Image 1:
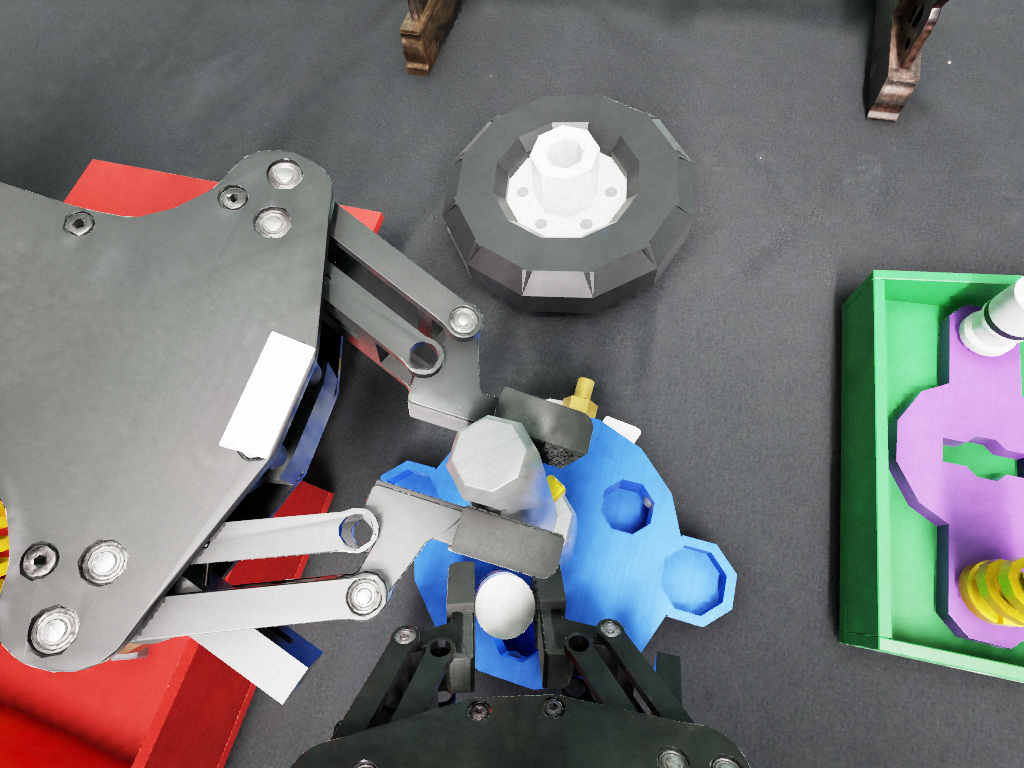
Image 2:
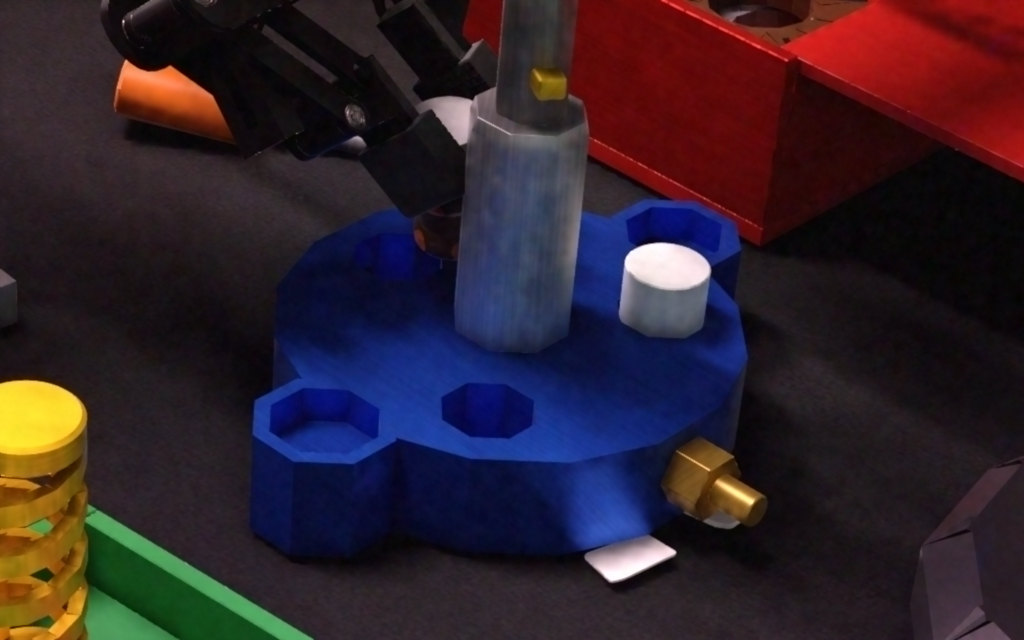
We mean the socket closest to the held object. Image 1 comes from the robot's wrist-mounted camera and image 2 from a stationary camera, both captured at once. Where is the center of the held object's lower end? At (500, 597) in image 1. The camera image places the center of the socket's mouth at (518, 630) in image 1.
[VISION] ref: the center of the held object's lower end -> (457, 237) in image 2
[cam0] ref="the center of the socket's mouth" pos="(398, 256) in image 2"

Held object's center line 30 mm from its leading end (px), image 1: (505, 605)
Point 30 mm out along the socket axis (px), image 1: (508, 636)
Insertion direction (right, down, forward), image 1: [0.12, 0.36, 0.93]
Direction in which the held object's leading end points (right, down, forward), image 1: [-0.06, 0.29, 0.96]
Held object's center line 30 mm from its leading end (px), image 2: (445, 125)
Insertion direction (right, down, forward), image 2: [-0.08, 0.83, 0.55]
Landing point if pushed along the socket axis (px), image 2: (455, 259)
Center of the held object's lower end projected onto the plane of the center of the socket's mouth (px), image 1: (503, 597)
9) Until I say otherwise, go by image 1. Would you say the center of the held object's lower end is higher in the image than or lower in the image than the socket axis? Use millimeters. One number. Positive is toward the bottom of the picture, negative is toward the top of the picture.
-10.8
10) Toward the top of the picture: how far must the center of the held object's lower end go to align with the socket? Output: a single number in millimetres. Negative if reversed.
-10.8
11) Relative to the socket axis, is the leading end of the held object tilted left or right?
Left
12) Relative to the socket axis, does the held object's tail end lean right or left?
Right
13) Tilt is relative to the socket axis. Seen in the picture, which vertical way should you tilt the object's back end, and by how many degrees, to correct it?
Up, 4°
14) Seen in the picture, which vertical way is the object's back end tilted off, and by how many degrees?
Down, 4°
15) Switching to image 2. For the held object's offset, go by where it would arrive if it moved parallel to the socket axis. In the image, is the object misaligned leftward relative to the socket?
No
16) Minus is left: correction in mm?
-12.2 mm
